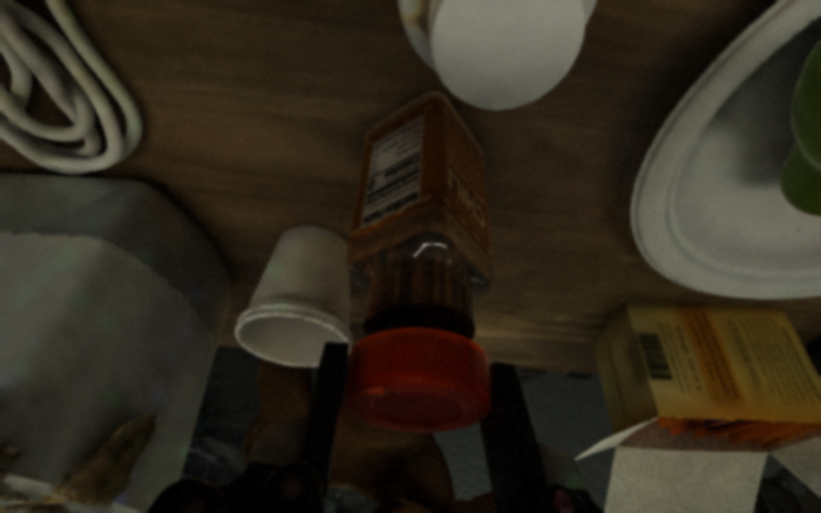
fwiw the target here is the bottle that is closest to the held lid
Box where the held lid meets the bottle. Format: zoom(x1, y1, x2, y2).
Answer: zoom(300, 260, 540, 500)
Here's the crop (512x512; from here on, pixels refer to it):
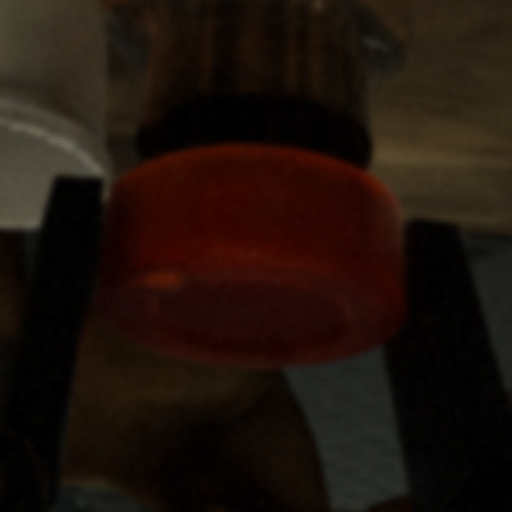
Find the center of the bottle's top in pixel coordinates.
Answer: (253, 151)
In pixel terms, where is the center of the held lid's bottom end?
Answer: (253, 218)
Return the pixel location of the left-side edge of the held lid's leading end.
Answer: (105, 213)
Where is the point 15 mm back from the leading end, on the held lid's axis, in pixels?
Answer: (250, 317)
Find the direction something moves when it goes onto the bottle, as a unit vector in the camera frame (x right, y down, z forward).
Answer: [0.04, -0.78, 0.63]
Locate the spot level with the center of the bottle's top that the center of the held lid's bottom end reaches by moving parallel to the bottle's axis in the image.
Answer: (255, 157)
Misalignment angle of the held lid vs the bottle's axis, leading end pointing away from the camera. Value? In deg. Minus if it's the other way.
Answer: 0
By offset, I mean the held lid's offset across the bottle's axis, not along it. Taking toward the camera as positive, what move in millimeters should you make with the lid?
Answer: 1.7 mm
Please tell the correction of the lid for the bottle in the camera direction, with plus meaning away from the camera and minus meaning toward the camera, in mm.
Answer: -1.7 mm
